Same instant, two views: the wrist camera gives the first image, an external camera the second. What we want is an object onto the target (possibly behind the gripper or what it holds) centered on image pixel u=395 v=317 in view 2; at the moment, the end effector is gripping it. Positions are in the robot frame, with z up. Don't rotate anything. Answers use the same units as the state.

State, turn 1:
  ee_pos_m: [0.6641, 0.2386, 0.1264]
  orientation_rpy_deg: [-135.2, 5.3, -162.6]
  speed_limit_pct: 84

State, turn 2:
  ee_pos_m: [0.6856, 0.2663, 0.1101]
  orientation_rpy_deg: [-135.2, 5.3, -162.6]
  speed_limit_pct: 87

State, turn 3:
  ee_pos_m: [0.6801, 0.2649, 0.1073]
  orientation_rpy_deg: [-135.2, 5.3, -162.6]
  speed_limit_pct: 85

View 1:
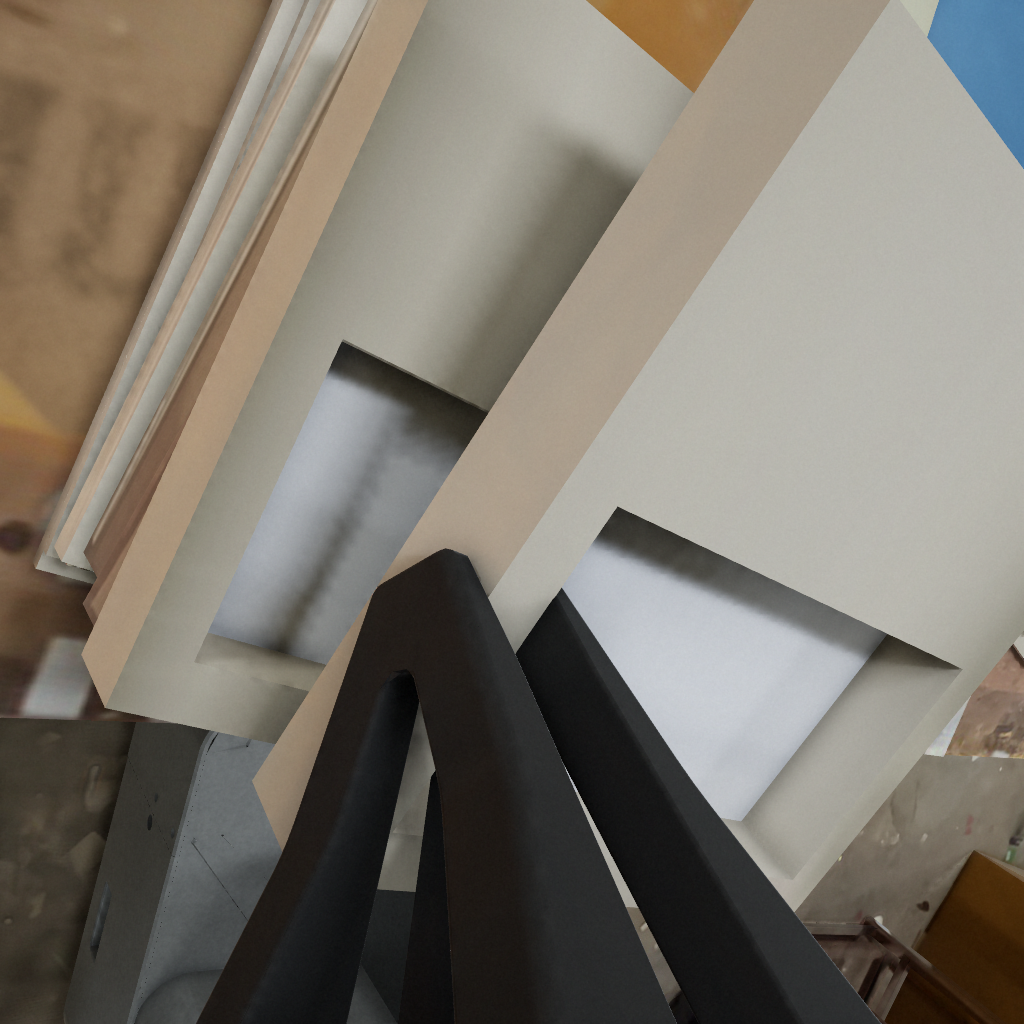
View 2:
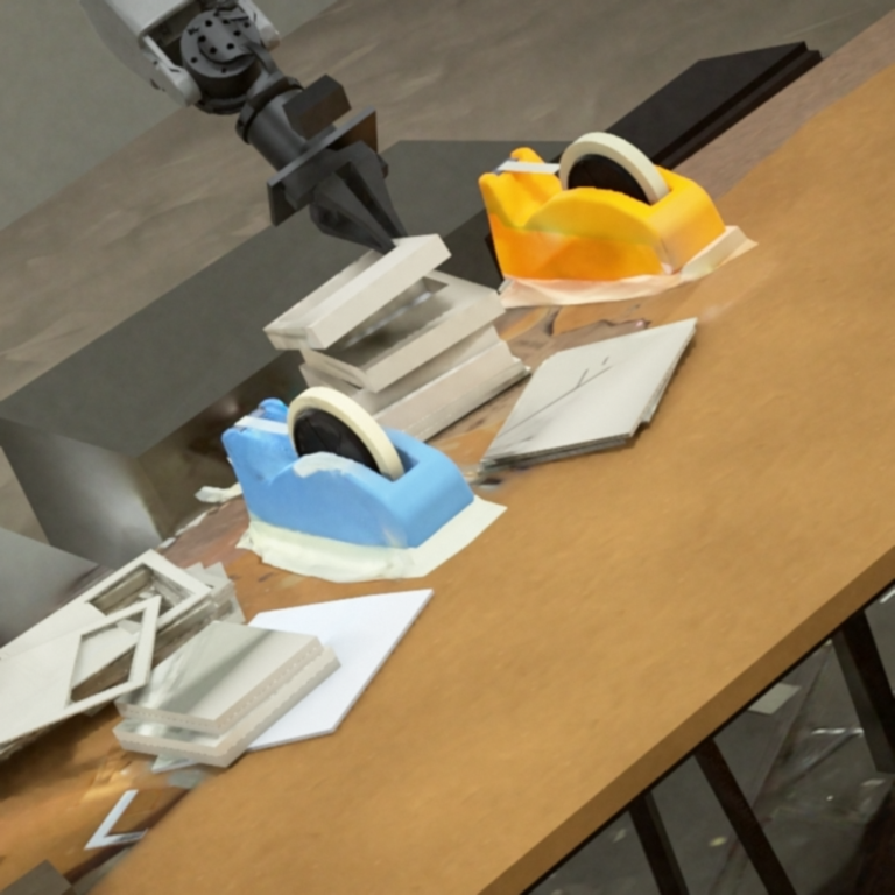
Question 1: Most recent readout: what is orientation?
[-135.2, 5.3, -162.6]

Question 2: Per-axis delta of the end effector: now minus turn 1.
[0.0160, 0.0263, -0.0191]

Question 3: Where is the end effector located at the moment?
[0.6801, 0.2649, 0.1073]
